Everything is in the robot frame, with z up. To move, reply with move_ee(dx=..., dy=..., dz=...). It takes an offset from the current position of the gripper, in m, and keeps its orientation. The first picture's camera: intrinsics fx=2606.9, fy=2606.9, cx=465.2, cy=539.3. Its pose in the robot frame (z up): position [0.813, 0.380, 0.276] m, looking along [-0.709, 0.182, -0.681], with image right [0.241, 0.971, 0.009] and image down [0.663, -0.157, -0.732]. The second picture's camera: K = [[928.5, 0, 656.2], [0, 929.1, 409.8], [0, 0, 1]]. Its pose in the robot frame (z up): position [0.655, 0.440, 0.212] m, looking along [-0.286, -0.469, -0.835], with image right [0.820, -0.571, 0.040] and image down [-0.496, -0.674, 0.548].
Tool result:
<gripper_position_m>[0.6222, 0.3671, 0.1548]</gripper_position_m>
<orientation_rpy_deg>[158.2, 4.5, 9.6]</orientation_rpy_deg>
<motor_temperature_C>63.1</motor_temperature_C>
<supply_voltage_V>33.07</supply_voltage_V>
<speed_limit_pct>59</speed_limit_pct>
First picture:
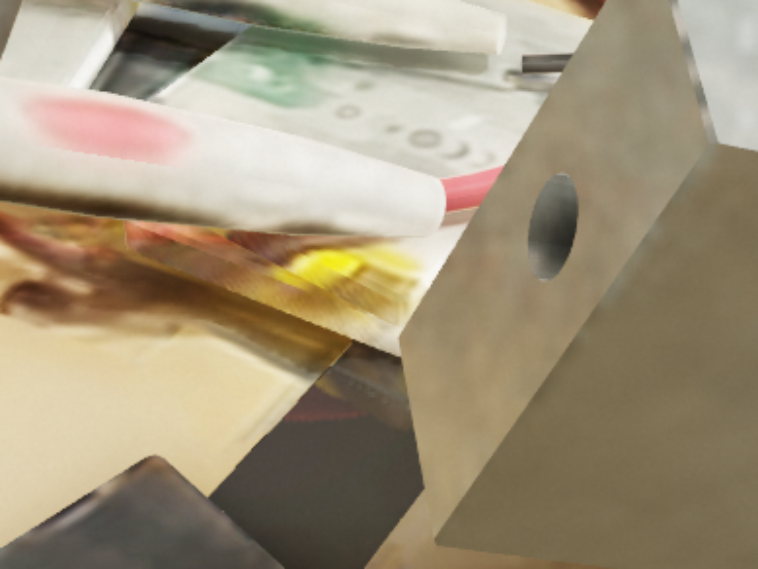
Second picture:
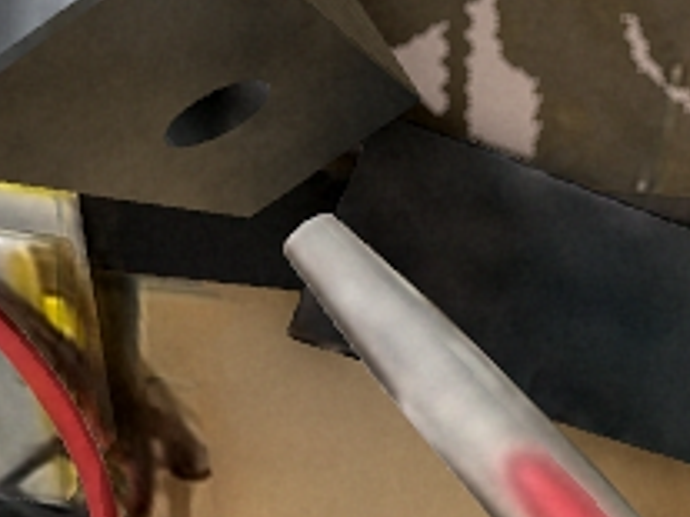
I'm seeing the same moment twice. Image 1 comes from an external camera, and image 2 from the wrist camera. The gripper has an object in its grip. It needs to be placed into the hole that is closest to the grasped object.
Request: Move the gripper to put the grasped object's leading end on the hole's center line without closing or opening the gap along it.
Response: move_ee(dx=-0.0004, dy=0.0000, dz=0.0001)

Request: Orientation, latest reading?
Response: [158.2, 4.5, 9.6]

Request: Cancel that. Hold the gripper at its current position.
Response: move_ee(dx=0.0000, dy=0.0000, dz=0.0000)
